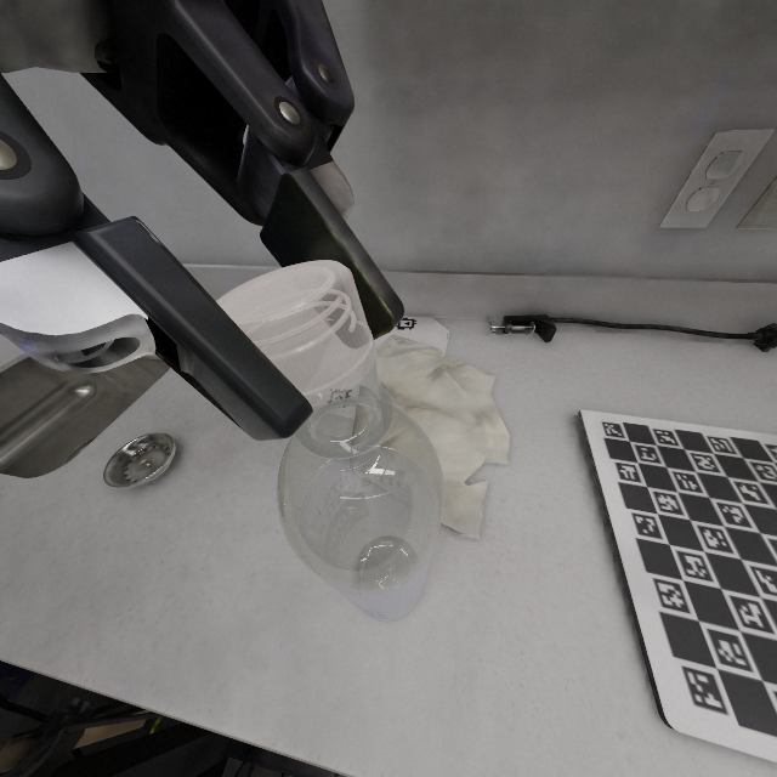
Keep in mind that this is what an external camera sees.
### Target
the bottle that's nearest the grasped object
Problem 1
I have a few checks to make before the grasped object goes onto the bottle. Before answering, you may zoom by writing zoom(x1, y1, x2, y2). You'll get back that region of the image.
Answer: zoom(90, 200, 400, 510)
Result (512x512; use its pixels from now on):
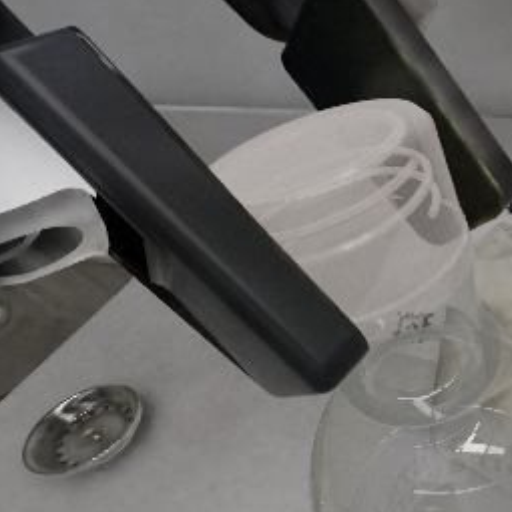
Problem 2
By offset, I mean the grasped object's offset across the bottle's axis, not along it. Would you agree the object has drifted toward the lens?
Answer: Yes
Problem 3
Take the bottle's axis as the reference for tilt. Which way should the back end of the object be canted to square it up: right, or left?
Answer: It should be canted right.
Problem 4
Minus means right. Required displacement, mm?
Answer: -3.7 mm
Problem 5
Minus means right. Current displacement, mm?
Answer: 3.7 mm
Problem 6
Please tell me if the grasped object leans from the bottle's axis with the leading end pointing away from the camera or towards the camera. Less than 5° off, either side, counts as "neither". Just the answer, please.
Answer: Towards
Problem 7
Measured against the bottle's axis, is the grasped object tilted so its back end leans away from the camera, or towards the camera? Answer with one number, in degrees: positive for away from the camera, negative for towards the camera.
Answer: 7
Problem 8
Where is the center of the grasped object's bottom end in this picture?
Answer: (372, 271)
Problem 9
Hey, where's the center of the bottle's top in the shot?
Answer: (417, 343)
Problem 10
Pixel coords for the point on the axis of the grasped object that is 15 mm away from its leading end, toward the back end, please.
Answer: (325, 178)
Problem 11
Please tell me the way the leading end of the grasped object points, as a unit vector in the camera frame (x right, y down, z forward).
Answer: [0.22, 0.72, 0.66]
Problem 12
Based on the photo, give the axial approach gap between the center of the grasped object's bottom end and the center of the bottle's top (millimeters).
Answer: 19.9 mm
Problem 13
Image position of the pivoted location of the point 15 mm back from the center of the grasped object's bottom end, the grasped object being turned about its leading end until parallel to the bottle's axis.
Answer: (343, 180)
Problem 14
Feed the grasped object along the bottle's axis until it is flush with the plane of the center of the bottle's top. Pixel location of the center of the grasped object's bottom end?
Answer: (399, 354)
